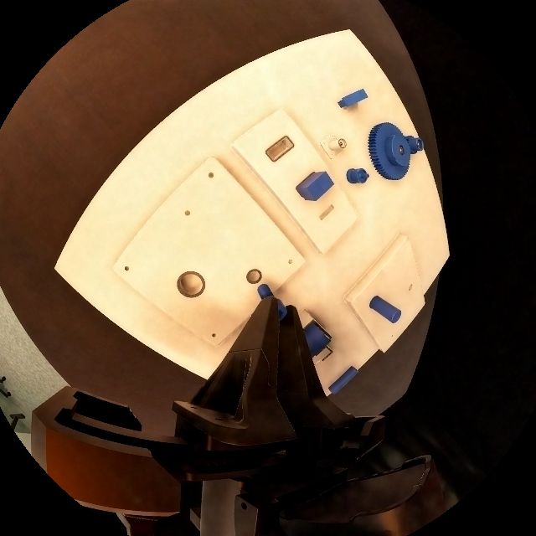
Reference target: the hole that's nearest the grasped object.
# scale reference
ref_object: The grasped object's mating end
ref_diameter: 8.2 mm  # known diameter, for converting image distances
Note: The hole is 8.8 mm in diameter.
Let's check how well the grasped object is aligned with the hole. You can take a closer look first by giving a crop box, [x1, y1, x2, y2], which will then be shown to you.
[200, 210, 300, 310]
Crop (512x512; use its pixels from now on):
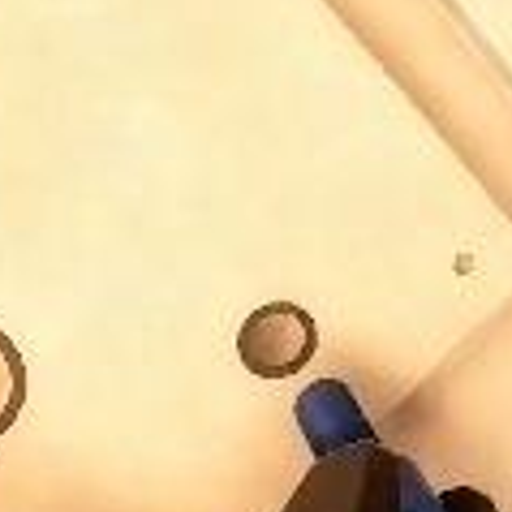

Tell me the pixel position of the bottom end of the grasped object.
(321, 402)

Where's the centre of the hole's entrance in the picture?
(277, 341)

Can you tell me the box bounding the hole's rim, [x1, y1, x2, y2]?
[249, 313, 305, 367]

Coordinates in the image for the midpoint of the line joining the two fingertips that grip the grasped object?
(389, 473)

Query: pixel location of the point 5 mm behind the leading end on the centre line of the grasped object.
(333, 424)

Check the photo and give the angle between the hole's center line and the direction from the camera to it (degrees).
26

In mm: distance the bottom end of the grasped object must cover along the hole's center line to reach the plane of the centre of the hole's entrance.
23 mm

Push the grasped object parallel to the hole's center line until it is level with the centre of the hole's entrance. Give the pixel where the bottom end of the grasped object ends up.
(278, 338)

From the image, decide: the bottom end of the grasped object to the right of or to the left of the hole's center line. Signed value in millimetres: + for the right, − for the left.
0

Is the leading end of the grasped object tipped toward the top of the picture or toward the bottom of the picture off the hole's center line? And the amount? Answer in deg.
9 degrees up

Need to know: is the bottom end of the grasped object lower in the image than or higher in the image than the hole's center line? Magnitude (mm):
0 mm
